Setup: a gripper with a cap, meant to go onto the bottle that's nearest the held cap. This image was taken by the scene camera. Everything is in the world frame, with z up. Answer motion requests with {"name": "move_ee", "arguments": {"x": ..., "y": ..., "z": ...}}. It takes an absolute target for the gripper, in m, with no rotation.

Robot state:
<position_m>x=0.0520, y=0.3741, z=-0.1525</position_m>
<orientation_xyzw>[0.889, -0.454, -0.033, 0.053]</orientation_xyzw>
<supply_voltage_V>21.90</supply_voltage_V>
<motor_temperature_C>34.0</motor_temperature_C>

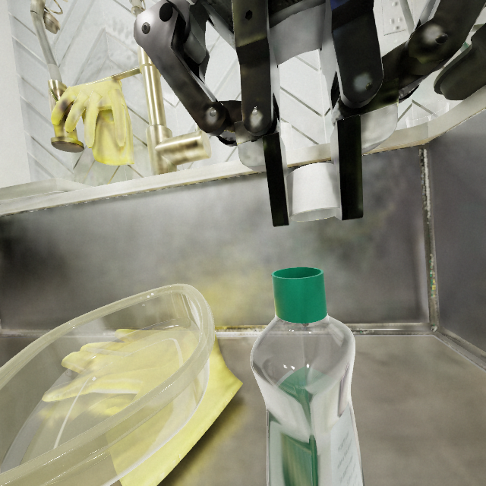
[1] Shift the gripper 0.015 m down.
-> {"name": "move_ee", "arguments": {"x": 0.0520, "y": 0.3741, "z": -0.1675}}
